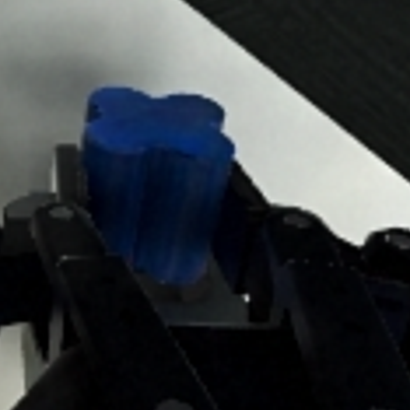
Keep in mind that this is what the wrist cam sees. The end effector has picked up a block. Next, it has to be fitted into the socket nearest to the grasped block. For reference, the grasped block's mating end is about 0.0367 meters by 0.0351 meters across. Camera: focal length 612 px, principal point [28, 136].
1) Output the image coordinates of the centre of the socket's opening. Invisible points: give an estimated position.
[134, 257]
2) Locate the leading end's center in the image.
[136, 240]
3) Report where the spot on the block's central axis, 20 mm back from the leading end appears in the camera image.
[145, 182]
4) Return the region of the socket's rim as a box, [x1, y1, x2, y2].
[67, 221, 206, 300]
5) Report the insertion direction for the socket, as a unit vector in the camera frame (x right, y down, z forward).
[-0.04, 0.89, 0.46]
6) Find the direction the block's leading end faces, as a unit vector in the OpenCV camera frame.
[-0.04, 0.86, 0.50]
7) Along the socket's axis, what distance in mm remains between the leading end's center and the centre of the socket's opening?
6.7 mm
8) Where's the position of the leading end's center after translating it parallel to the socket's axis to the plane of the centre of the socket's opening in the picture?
[133, 258]
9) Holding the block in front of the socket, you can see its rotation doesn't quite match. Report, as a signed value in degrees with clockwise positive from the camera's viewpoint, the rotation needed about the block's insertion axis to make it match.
-10 degrees
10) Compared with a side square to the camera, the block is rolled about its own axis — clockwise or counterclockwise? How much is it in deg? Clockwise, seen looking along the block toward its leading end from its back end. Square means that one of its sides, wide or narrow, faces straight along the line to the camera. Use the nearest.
6 degrees counterclockwise
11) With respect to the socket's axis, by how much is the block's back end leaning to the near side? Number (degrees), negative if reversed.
3
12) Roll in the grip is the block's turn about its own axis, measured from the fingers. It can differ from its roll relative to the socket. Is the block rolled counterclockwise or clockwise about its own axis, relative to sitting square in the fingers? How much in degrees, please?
7 degrees clockwise
